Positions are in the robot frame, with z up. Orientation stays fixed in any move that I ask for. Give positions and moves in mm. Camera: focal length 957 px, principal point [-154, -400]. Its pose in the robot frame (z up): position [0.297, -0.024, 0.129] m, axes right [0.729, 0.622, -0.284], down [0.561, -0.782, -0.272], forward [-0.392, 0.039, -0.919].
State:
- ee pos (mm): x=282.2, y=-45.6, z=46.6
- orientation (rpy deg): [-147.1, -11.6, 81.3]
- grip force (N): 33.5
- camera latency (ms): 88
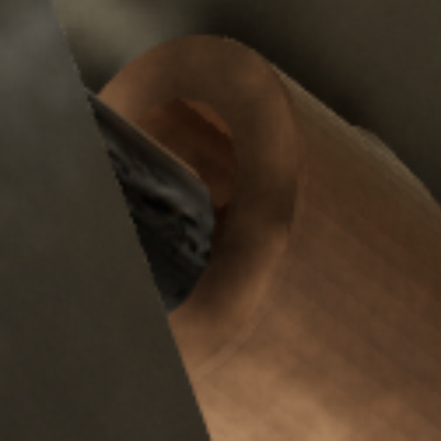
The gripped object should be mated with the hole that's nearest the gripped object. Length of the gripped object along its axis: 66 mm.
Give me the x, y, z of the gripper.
x=282.2, y=-45.6, z=46.6

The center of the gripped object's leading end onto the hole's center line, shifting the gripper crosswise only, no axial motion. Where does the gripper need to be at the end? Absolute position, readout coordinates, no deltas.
x=279.3, y=-43.3, z=41.7
